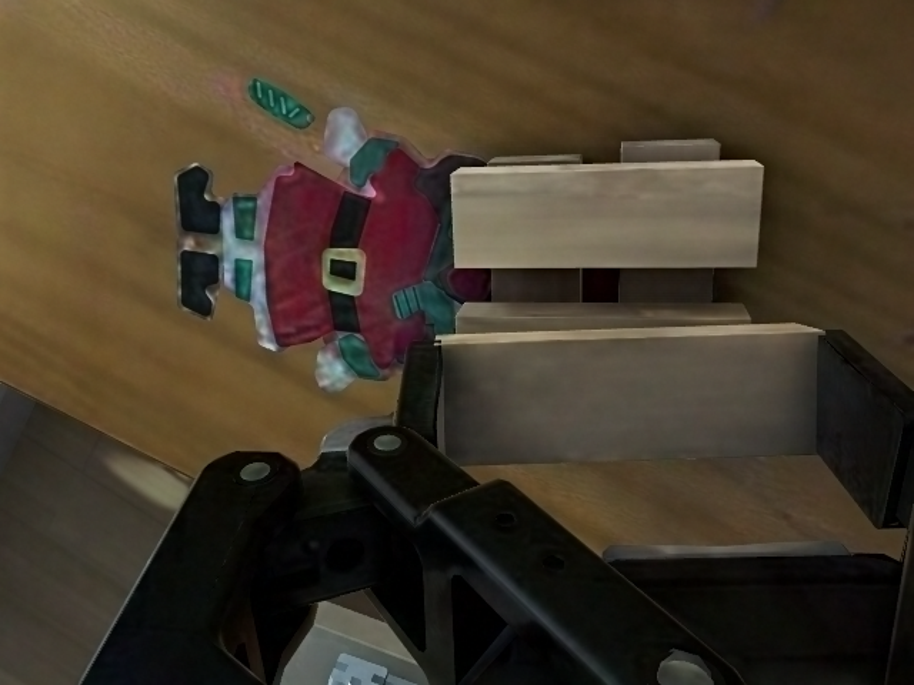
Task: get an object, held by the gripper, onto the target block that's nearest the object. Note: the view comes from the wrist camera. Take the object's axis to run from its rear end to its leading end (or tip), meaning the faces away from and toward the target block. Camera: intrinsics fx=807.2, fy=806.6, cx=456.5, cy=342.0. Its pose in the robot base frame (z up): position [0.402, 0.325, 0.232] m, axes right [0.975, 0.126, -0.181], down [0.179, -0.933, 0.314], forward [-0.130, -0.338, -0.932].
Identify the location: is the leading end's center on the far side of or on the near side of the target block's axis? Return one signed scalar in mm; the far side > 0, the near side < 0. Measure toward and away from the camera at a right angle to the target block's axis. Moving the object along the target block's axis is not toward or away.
-9.1
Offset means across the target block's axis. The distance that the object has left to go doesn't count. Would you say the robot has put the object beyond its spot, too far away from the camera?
No
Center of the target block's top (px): (598, 362)
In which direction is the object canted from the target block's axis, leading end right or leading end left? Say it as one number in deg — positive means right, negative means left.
-10
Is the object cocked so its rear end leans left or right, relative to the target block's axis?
Right
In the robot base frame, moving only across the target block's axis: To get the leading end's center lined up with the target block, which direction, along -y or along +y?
-y
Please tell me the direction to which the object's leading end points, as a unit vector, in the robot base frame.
[-0.15, -0.21, -0.97]
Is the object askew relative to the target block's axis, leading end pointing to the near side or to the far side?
Far side
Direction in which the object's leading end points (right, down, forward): [0.01, -0.13, 0.99]
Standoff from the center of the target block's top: 40.1 mm
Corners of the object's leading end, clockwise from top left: (435, 334), (795, 322), (793, 436), (440, 448)
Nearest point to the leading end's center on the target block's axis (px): (594, 424)
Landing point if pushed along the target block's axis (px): (615, 329)
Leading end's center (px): (615, 386)
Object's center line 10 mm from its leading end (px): (625, 395)
